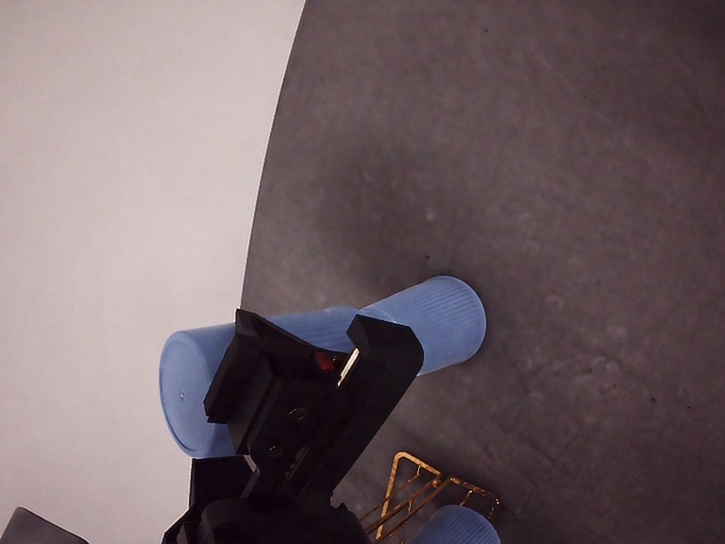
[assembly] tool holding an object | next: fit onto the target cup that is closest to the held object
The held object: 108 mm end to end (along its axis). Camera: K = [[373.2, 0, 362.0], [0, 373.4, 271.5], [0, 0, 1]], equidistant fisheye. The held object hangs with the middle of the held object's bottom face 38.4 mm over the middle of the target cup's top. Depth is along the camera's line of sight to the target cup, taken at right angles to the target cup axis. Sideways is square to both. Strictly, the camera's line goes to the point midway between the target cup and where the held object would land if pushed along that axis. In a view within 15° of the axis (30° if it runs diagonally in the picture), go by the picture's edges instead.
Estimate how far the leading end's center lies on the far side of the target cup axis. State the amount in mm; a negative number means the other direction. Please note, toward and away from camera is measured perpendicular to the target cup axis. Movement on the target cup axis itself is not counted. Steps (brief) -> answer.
Leading end at [341, 372], target cup at [372, 347]
Gap along the axis ≈ 38.4 mm
Pushed straight on, it lands at [379, 357]
Its miss has a component of 2.4 px nearer to the camera
Scale that way ≈ 1.06 px/mm
Offset = 2.4 / 1.06 = 2.3 mm
=> -2.3
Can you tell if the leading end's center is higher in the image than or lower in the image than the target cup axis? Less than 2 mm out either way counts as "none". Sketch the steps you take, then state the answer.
Leading end at [341, 372], target cup at [372, 347]
Gap along the axis ≈ 38.4 mm
Pushed straight on, it lands at [379, 357]
Its miss has a component of 12.0 px toward the bottom of the picture
Scale that way ≈ 1.41 px/mm
Offset = 12.0 / 1.41 = 8.5 mm
=> Lower
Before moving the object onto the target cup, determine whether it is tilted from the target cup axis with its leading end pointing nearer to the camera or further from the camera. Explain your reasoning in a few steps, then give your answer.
If it were straight, the object would be seen about 48° from end-on
It's seen about 41° from end-on
Its back end leans 48 - 41 = 7° nearer to the camera, so its leading end points further from the camera
=> Further
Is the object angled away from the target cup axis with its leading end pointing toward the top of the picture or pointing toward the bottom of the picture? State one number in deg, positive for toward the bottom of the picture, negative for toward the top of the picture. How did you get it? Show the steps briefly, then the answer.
Leading end at [341, 372]
50 mm back along its center line: [280, 382]
If it were straight, that would be at [277, 395]
The difference has a component of 11.5 px toward the top of the picture
At about 1.86 px/mm, that's 11.5 / 1.86 = 6.2 mm
Its back end leans asin(6.2 / 50) = 7° that way, so its leading end points toward the bottom of the picture
=> 7
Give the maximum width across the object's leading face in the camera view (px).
132
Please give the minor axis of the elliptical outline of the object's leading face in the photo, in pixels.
101
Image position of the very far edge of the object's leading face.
[298, 385]
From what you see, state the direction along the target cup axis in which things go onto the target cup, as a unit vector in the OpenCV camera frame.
[0.65, -0.07, 0.76]
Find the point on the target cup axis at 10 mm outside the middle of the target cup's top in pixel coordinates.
[363, 350]
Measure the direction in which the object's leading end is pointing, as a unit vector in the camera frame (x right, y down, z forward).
[0.60, 0.09, 0.79]
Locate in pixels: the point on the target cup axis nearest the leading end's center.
[334, 360]
